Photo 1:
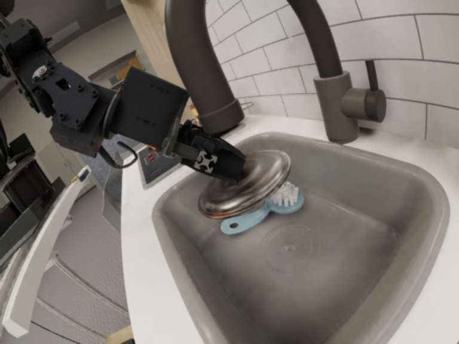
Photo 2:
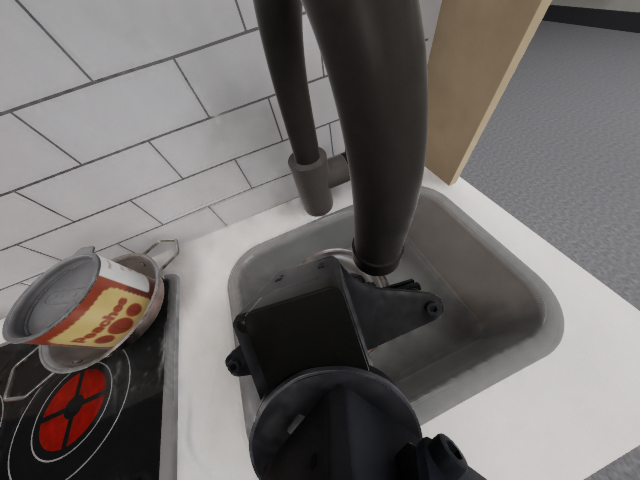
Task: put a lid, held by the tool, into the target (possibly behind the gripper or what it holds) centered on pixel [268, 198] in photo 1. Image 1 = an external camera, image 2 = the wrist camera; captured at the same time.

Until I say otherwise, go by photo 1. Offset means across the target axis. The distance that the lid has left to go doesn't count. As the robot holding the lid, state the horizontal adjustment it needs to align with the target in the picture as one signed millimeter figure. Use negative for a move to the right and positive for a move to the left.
-13.7 mm
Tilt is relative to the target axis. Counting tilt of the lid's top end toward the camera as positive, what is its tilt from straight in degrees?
-5°
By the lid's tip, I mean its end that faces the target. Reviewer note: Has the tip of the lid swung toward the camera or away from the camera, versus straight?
The tip has swung 5° toward the camera.
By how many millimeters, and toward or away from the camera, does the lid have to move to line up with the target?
28.4 mm toward the camera.
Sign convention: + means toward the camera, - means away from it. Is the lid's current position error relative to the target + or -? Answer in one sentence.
The error is -.
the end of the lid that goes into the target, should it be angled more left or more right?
left
